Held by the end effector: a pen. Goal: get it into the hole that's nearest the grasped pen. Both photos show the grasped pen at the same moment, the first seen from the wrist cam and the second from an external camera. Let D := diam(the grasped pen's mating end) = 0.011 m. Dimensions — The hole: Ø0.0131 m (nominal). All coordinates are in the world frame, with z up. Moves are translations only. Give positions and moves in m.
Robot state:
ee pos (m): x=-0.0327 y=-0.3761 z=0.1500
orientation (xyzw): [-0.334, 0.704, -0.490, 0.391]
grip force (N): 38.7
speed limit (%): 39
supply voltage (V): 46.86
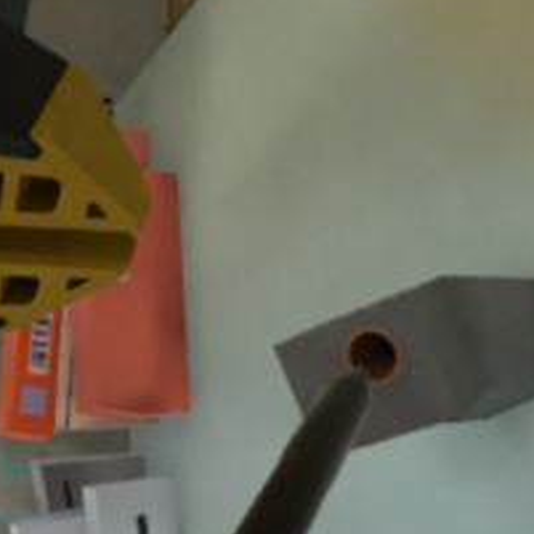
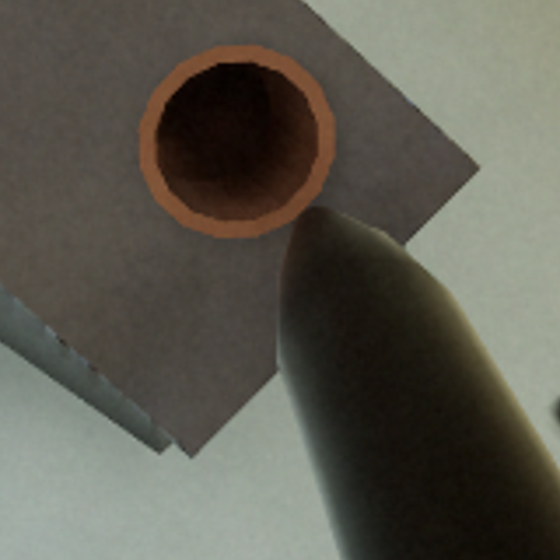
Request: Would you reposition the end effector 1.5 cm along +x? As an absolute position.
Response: x=-0.0177 y=-0.3761 z=0.1500
